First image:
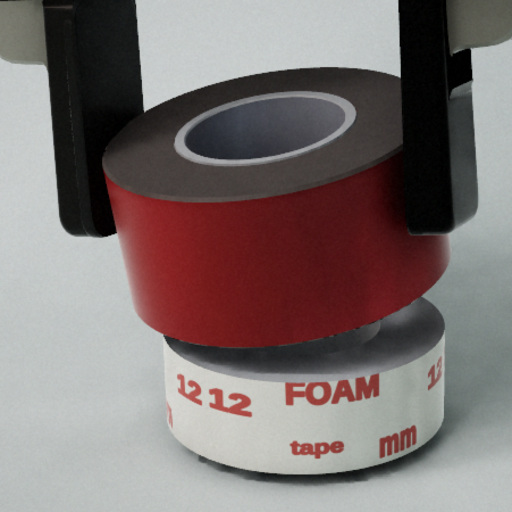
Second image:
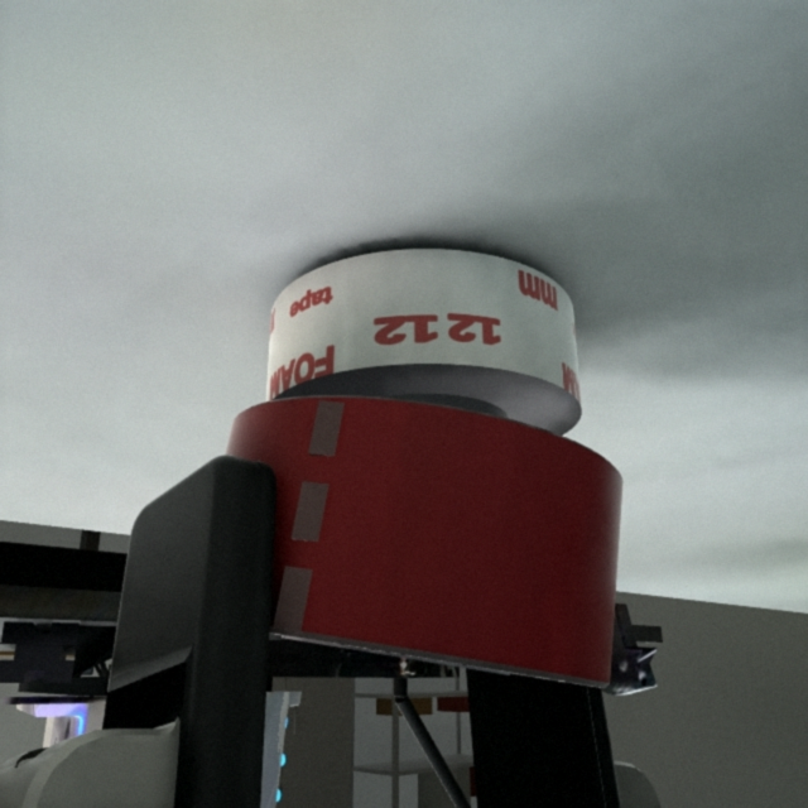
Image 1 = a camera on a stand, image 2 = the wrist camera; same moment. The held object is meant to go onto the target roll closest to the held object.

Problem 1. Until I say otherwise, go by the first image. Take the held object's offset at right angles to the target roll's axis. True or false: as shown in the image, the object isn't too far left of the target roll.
False
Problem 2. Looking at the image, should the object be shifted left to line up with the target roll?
No
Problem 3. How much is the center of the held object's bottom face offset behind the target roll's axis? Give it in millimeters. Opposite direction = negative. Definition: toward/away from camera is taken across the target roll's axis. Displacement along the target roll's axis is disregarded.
5.0
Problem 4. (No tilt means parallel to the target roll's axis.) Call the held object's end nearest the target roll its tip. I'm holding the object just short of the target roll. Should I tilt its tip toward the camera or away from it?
Toward the camera.
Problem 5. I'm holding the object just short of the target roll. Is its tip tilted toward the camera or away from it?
Away from the camera.
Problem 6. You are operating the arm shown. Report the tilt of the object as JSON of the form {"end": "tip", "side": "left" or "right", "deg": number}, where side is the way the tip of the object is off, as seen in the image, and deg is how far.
{"end": "tip", "side": "right", "deg": 8}
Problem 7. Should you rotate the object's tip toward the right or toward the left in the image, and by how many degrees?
Toward the left, 8°
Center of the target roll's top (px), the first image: (303, 324)
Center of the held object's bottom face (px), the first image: (289, 271)
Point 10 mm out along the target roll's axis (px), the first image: (302, 267)
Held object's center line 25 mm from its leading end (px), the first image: (264, 129)
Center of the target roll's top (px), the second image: (422, 422)
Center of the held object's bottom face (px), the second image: (423, 462)
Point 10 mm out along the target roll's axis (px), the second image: (423, 489)
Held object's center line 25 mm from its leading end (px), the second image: (394, 651)
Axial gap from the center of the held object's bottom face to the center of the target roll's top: 7.4 mm
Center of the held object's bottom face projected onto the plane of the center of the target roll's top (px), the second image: (423, 410)
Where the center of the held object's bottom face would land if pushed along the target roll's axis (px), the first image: (290, 313)
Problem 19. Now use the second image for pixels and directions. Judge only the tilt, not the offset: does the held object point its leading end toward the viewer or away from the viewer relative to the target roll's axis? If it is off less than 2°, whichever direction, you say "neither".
neither
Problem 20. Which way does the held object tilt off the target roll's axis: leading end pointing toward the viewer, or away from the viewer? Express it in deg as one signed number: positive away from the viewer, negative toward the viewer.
-1
